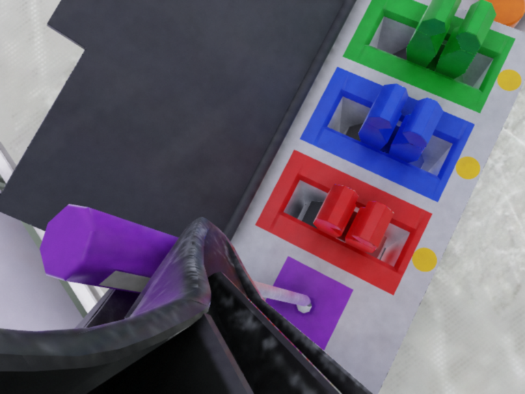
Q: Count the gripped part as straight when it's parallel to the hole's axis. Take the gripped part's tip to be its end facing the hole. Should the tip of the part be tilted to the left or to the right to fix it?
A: The tip should be tilted to the left.

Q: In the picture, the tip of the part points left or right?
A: right

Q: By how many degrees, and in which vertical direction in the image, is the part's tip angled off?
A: 7.2° down

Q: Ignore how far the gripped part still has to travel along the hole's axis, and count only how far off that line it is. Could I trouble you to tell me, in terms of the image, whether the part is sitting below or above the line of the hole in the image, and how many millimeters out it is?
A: Above, 2.0 mm

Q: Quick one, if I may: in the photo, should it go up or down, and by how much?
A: Down, 2.0 mm

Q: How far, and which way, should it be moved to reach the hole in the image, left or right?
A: 2.2 mm left
